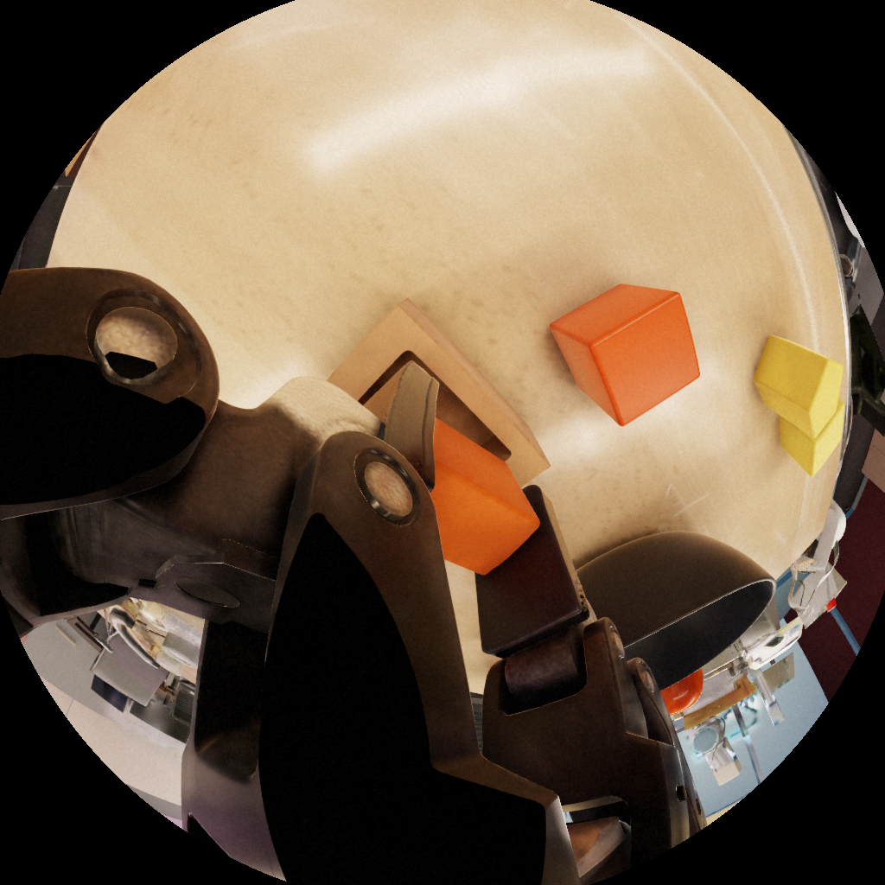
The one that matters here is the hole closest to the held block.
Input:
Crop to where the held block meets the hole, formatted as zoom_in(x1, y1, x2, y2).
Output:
zoom_in(280, 270, 640, 630)
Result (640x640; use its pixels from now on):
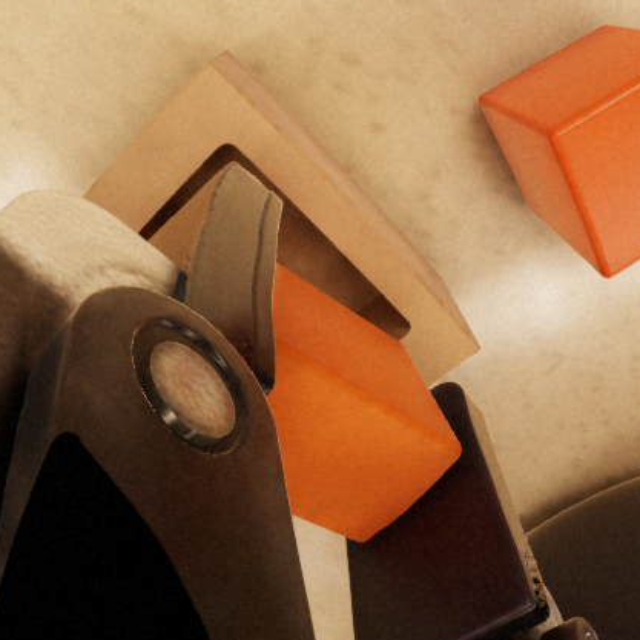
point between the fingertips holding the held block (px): (304,339)
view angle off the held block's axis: 26.3°
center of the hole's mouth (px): (271,289)
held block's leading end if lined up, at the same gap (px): (271,302)
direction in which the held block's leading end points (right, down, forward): [-0.14, -0.39, 0.91]
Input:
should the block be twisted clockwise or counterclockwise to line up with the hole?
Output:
clockwise
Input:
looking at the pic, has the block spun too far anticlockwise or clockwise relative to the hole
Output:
anticlockwise
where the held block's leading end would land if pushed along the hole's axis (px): (273,319)
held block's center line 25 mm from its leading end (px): (298,429)
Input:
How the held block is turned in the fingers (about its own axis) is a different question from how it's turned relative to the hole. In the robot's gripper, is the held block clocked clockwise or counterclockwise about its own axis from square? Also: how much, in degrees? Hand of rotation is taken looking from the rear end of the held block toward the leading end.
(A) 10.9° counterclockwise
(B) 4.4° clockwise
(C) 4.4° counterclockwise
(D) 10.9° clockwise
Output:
A
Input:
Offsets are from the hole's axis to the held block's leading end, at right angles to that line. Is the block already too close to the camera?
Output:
No
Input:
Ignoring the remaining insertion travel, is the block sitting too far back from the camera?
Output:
Yes.
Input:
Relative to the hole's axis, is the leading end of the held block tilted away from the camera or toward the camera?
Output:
away
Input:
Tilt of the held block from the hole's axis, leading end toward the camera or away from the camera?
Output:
away
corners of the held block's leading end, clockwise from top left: (202,213), (404,342), (331,430), (131,321)
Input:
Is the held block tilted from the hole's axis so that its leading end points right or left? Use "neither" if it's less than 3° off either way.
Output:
left
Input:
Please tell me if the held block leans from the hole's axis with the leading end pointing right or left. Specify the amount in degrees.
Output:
left, 6.6°
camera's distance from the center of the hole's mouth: 8.6 cm
